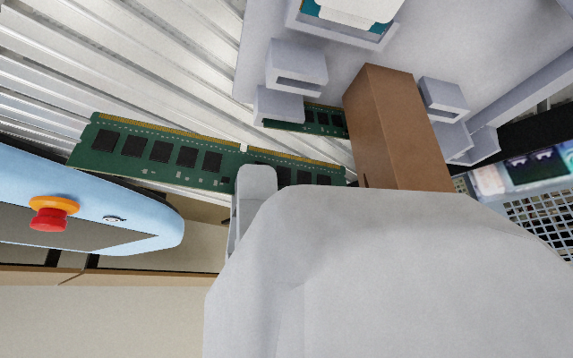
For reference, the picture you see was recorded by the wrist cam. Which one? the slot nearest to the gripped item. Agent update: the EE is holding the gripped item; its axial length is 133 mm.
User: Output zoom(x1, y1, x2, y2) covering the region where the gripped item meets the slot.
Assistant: zoom(110, 28, 440, 358)
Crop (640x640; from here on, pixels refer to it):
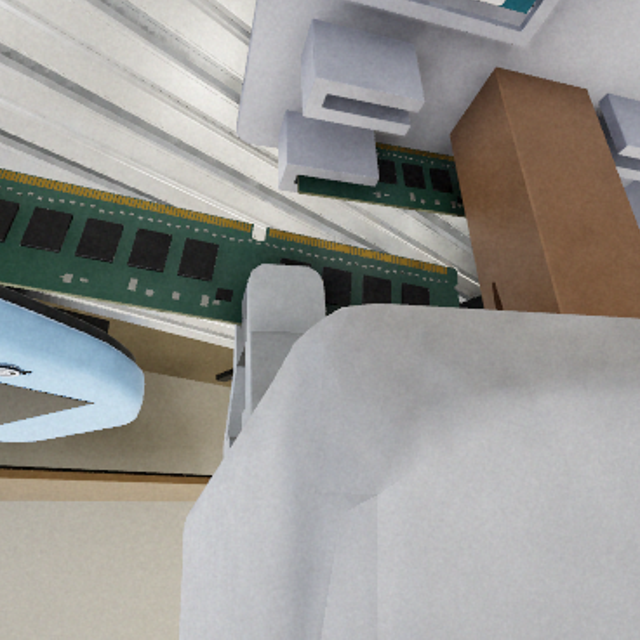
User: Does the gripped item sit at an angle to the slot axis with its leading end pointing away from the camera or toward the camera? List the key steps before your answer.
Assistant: If it were straight, the gripped item would be seen about 60° from end-on
It's seen about 63° from end-on
Its tail end leans 63 - 60 = 3° away from the camera, so its leading end points toward the camera
=> toward
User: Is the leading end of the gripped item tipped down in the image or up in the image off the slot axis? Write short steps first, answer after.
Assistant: Leading end at [459, 314]
50 mm back along its center line: [293, 281]
If it were straight, that would be at [292, 301]
The difference has a component of 20.1 px up in the image
At about 3.71 px/mm, that's 20.1 / 3.71 = 5.4 mm
Its tail end leans asin(5.4 / 50) = 6° that way, so its leading end points down in the image
=> down
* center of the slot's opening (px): [503, 327]
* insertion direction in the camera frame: [0.95, 0.08, 0.30]
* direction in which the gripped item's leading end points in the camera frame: [0.95, 0.19, 0.24]
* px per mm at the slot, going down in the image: 3.3
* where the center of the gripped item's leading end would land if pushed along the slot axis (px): [505, 317]
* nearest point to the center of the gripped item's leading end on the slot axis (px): [457, 324]
